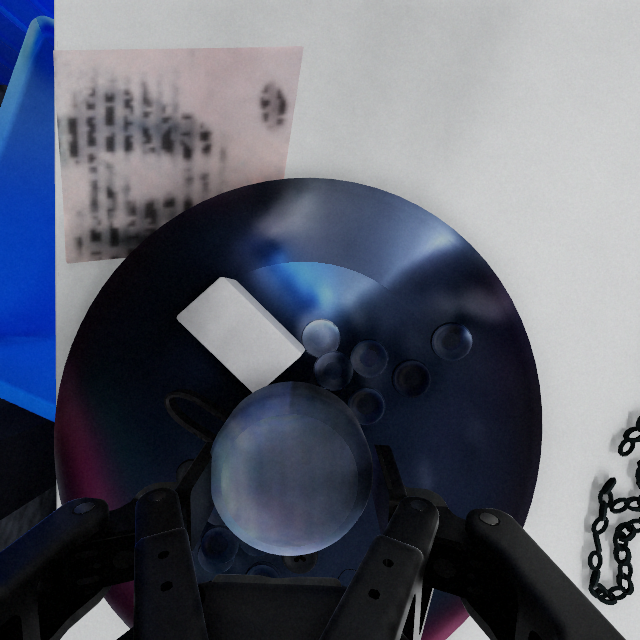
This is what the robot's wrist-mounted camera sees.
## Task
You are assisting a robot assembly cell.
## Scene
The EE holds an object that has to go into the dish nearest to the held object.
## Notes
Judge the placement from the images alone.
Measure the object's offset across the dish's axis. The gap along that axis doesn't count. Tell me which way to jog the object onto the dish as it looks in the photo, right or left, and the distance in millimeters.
Left, 2 millimeters
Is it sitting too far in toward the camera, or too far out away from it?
Too far in toward the camera
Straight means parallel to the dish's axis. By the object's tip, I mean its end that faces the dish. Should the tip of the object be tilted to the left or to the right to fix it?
The tip should be tilted to the right.
